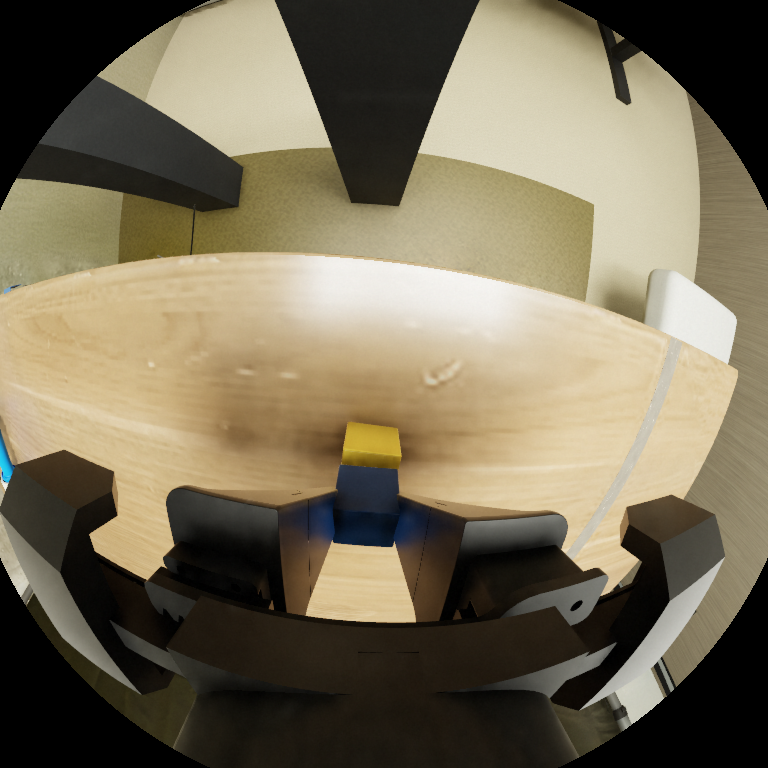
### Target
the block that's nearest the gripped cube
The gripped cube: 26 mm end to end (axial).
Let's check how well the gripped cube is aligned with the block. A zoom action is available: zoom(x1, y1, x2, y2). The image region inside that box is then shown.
zoom(260, 420, 420, 580)
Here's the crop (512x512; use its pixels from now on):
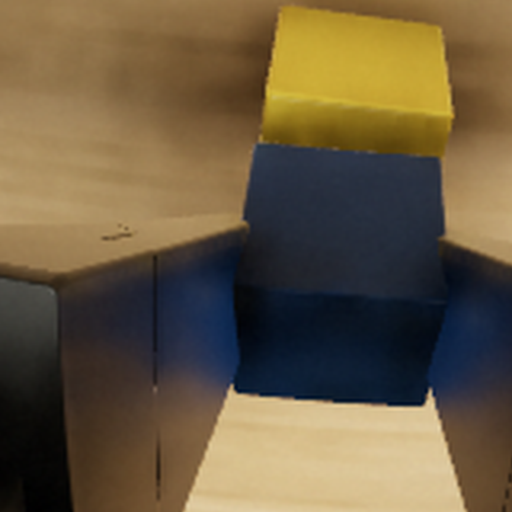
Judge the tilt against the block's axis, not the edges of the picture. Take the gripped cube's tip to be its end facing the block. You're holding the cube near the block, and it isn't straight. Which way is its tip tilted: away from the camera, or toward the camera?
toward
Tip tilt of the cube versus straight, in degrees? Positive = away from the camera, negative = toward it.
-4°
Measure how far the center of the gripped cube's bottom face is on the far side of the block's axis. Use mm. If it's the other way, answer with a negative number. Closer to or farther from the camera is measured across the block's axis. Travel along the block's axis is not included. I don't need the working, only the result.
-0.3
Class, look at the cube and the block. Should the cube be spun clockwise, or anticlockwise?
clockwise
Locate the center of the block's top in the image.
(347, 178)
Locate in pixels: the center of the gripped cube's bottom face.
(341, 209)
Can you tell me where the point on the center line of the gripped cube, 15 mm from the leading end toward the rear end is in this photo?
(337, 288)
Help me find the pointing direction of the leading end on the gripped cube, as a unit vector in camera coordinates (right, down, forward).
[-0.01, -0.43, 0.90]
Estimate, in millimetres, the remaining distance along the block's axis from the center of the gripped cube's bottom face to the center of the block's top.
7.6 mm
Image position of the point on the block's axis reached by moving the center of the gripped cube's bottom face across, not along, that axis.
(347, 211)
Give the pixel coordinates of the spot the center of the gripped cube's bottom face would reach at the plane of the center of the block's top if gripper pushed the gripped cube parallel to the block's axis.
(342, 176)
